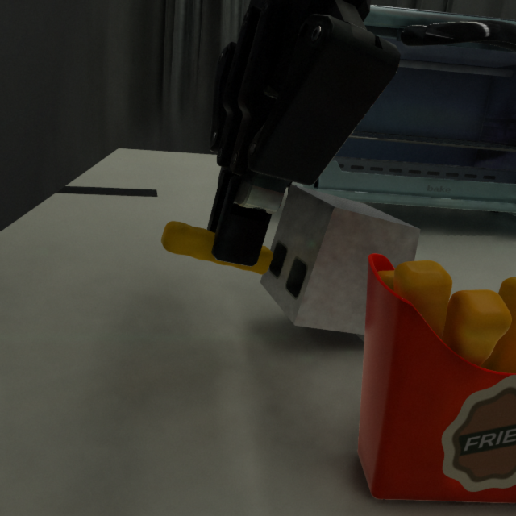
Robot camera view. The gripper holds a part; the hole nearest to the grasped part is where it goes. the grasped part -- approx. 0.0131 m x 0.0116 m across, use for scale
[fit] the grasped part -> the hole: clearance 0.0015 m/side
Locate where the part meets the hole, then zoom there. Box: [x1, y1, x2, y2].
[190, 170, 380, 360]
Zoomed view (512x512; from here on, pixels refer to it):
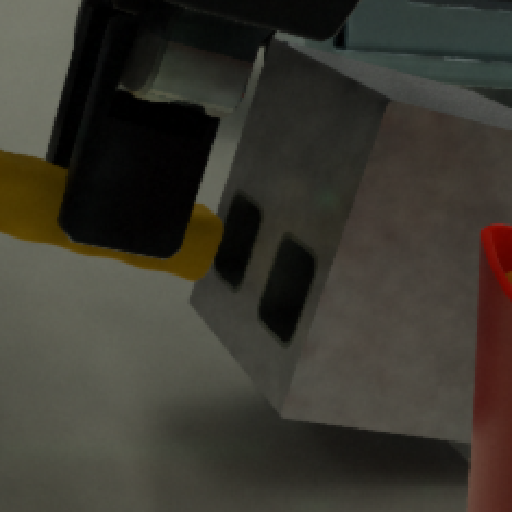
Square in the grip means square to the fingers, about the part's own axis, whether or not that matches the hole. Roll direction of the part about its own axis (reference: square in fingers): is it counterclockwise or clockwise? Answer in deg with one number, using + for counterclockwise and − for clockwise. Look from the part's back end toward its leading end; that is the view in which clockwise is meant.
-2
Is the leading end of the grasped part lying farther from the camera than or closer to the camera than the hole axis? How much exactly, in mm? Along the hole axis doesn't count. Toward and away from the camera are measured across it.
closer, 7 mm
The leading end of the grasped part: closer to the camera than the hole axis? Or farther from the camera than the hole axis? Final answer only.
closer
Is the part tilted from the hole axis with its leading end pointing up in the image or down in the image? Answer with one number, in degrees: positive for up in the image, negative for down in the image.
-4
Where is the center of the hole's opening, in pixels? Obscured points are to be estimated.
[236, 240]
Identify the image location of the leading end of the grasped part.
[210, 245]
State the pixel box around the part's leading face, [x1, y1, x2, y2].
[190, 207, 231, 285]
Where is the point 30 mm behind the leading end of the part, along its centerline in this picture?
[56, 205]
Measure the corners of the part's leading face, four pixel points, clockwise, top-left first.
[212, 207], [231, 225], [208, 285], [190, 264]
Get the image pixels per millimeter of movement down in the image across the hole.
5.3
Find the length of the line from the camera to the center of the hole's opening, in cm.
23.2 cm
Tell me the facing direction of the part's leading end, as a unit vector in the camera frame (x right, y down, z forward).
[0.88, 0.23, 0.41]
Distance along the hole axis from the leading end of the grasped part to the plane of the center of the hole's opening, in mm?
8 mm
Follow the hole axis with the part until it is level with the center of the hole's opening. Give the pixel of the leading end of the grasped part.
[251, 253]
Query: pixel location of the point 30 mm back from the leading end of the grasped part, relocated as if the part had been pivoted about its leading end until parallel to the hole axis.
[52, 215]
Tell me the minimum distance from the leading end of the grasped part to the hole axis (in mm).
7 mm
